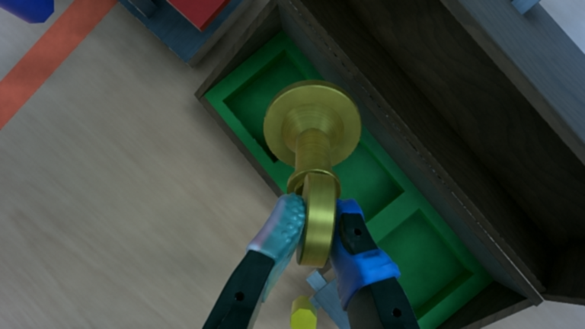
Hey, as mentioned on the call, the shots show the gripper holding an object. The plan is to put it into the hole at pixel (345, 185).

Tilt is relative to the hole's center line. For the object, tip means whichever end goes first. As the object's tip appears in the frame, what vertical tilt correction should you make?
Tip tilted down

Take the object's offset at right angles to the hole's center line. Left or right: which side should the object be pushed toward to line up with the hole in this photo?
right

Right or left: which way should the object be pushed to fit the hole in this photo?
It should be pushed to the right.

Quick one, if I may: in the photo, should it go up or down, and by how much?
Down, 26.3 mm

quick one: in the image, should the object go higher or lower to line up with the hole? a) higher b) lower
b
